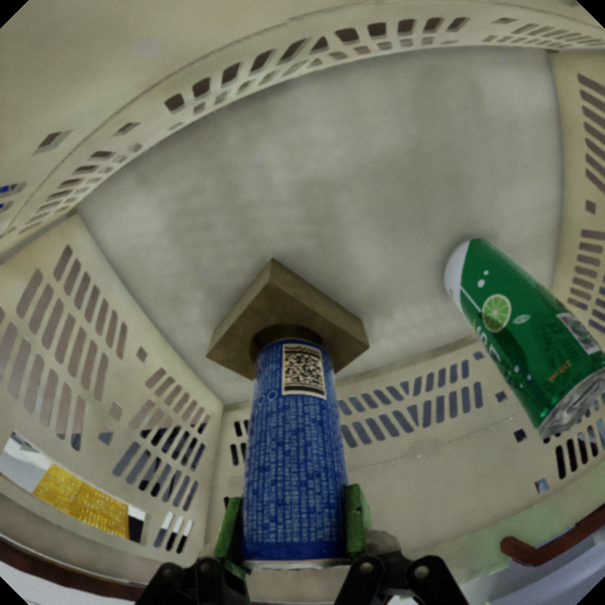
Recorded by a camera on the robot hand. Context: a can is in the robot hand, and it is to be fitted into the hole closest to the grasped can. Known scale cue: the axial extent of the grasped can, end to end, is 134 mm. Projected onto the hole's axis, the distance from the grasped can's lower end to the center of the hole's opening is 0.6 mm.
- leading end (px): (293, 362)
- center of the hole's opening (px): (287, 353)
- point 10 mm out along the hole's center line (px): (287, 364)
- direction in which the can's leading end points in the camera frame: [-0.03, -0.57, 0.82]
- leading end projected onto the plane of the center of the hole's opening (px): (293, 361)

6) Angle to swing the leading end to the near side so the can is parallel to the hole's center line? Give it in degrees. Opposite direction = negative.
1

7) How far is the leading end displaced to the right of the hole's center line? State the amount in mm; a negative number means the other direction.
4.2

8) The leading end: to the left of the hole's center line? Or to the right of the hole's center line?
right

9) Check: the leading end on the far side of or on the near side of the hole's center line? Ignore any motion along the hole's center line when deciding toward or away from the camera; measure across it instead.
far side

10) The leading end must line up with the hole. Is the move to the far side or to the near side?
near side
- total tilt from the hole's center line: 1 degree
